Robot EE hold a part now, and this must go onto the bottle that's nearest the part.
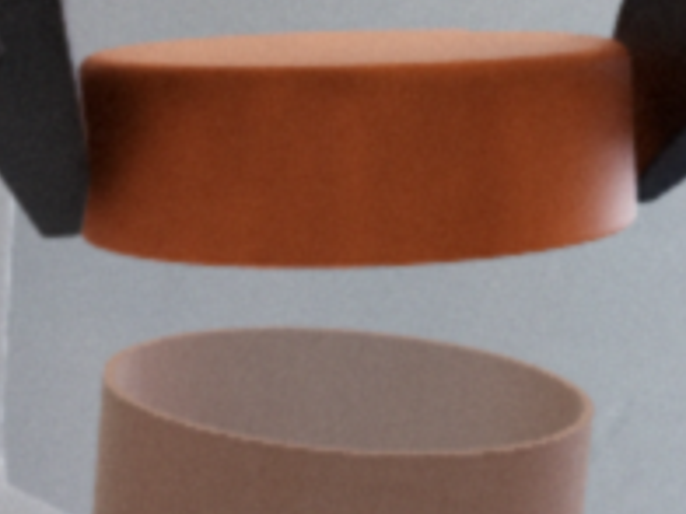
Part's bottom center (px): (360, 222)
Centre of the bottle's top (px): (350, 384)
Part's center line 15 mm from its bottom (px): (356, 75)
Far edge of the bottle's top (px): (355, 329)
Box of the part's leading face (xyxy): [81, 185, 635, 269]
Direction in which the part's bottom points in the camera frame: [0.02, 1.00, 0.09]
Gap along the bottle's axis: 15.1 mm
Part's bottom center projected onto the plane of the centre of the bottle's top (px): (347, 366)

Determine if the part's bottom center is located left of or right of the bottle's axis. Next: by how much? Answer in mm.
Left, 0.5 mm

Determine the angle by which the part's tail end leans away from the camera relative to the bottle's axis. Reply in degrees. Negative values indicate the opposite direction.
1

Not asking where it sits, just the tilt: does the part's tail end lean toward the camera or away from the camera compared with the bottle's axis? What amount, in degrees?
Away, 1 degree

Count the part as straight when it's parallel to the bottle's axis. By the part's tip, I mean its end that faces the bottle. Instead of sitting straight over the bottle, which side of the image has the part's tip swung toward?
Right

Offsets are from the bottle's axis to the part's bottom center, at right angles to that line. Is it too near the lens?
No

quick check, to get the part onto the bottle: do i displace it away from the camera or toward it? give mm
toward the camera, 7.3 mm
